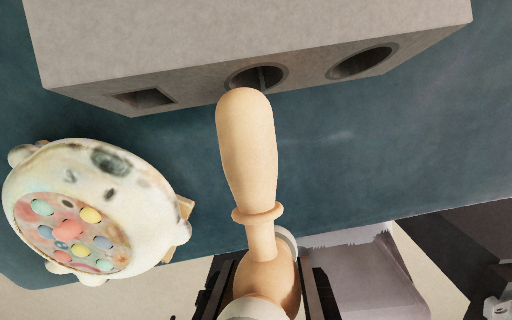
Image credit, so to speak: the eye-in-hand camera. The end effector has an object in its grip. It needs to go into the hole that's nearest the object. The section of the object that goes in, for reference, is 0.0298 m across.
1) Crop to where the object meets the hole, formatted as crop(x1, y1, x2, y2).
crop(130, 40, 390, 300)
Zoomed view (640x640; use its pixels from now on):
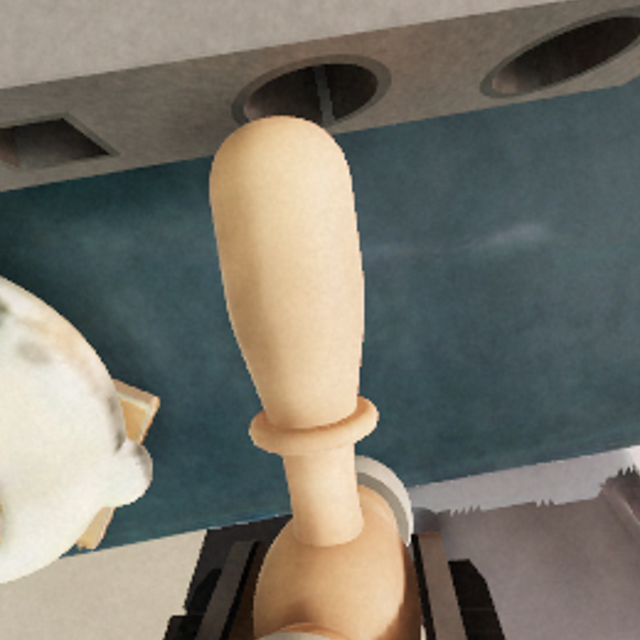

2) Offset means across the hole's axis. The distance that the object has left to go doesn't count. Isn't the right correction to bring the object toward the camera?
No

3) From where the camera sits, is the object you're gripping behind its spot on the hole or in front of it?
In front

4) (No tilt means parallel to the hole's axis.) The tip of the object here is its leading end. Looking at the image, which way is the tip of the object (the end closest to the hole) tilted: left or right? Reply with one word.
right

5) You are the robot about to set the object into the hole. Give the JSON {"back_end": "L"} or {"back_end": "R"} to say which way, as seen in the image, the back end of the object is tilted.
{"back_end": "L"}

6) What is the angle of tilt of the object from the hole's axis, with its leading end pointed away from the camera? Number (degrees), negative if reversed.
0
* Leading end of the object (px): [271, 124]
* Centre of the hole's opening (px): [311, 101]
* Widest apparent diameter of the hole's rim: 136 px
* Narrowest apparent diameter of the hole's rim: 59 px
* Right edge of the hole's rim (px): [377, 87]
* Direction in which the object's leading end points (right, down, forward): [-0.14, -0.99, -0.04]
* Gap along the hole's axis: 5.8 mm
